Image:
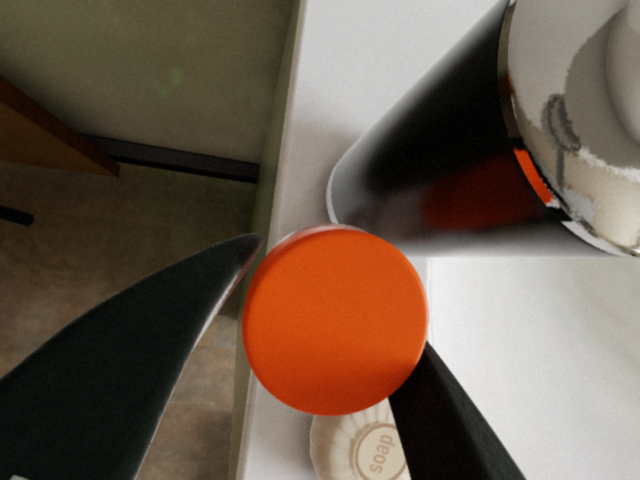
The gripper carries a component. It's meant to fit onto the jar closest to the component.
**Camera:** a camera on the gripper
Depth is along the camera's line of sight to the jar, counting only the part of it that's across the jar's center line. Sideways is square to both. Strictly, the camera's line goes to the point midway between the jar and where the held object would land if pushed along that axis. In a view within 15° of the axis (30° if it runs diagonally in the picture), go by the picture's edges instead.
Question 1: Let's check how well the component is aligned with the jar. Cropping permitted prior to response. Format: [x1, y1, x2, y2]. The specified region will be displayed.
[170, 140, 470, 440]
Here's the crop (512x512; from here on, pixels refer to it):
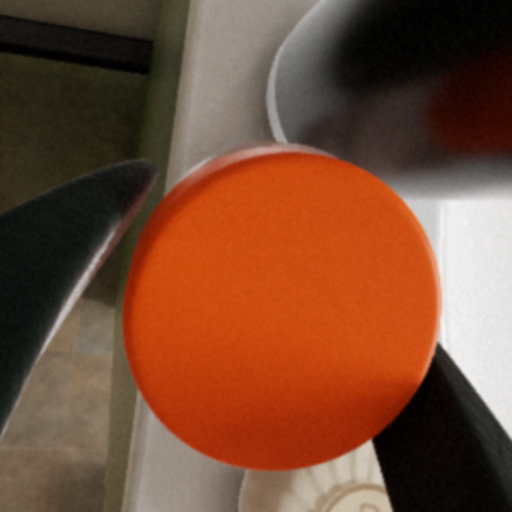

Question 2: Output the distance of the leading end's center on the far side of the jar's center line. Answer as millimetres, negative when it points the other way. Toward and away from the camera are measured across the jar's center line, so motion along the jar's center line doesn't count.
-5

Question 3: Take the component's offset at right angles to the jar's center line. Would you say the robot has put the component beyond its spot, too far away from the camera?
No

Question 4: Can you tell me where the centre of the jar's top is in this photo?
[287, 253]

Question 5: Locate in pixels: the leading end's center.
[271, 287]

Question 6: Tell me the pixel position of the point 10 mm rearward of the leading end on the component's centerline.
[282, 303]

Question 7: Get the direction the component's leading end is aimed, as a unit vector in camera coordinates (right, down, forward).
[-0.16, -0.09, 0.98]

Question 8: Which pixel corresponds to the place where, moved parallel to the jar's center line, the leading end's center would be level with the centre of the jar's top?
[252, 276]

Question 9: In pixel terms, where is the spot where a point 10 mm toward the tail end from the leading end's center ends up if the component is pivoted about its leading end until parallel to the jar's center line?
[286, 295]
